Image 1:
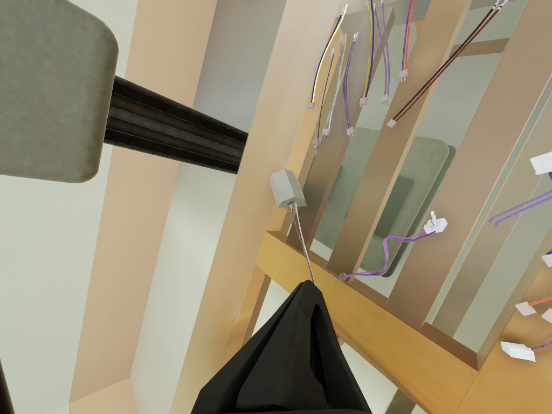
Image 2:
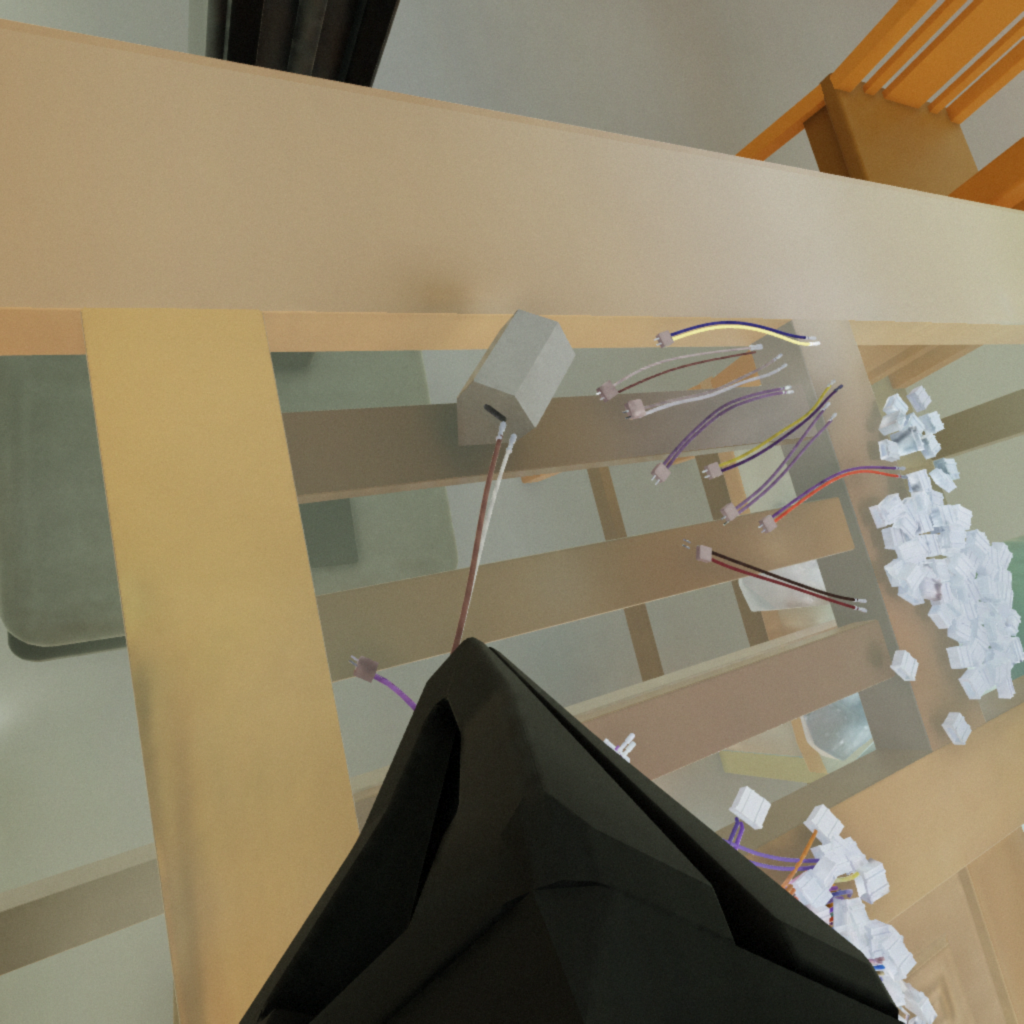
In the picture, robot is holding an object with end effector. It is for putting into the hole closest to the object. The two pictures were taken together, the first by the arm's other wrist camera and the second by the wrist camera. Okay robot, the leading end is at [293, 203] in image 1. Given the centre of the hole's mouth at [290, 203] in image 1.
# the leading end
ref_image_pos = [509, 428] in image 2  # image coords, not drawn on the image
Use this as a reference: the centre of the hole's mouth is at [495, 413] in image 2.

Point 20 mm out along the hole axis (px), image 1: [297, 223]
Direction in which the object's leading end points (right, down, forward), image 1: [-0.13, -0.76, 0.63]
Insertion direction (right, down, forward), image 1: [-0.28, -0.89, 0.36]
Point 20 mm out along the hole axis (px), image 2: [462, 467]
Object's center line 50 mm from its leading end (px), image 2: [470, 572]
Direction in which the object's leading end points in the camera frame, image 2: [0.17, -0.73, 0.66]
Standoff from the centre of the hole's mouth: 3.7 mm
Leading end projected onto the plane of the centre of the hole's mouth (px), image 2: [514, 418]
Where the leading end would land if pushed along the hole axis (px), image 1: [291, 200]
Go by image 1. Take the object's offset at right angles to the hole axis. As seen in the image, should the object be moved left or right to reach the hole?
Left
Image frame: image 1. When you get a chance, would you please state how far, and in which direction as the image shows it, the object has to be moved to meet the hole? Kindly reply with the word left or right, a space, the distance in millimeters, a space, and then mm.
left 2.0 mm
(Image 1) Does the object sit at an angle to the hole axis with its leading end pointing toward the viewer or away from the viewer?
Away
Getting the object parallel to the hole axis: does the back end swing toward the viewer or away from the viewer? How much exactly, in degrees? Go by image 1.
Away, 19°
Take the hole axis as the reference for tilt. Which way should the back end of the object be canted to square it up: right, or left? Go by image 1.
It should be canted right.
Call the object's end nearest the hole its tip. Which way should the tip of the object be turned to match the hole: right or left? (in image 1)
Left
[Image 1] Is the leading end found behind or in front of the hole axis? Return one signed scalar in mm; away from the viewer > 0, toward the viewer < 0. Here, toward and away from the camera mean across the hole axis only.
-5.7
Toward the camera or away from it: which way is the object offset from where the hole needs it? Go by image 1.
Toward
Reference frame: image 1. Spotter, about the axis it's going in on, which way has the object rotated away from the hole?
Clockwise
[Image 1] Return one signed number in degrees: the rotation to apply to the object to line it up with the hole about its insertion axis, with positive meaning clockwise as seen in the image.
-17
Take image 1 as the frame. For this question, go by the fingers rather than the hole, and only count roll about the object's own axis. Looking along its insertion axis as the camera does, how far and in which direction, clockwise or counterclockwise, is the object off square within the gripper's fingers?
It's 12° clockwise off square in the fingers.
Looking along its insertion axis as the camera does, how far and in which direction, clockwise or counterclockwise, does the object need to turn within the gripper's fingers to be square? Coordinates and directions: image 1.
It needs to turn 12° counterclockwise in the fingers.
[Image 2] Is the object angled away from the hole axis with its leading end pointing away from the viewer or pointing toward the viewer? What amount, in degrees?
Away, 17°
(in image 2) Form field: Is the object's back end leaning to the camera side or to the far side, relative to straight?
The back end leans 17° to the camera side.
